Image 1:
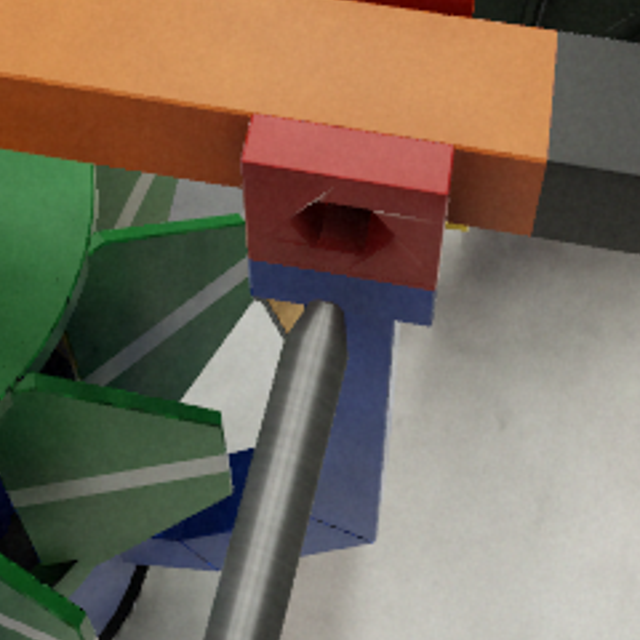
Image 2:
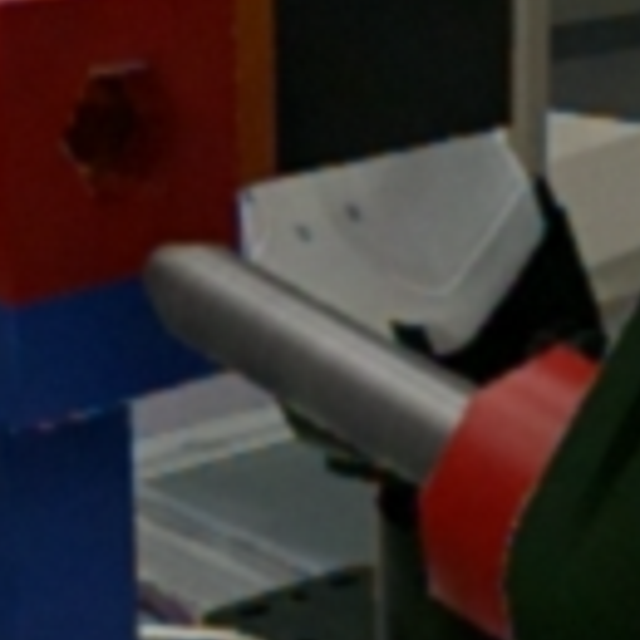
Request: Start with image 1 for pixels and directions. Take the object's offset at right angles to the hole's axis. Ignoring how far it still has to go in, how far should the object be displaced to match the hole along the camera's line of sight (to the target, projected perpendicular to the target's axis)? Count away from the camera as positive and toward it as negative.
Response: -7.8 mm
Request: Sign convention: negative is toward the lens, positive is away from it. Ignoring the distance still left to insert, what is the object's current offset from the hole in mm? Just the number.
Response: 7.8
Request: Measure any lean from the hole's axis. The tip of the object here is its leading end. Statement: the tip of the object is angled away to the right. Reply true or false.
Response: true
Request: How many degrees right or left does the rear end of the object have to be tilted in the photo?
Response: 4° right.
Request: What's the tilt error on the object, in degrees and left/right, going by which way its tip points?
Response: 4° right
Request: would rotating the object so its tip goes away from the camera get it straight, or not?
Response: yes
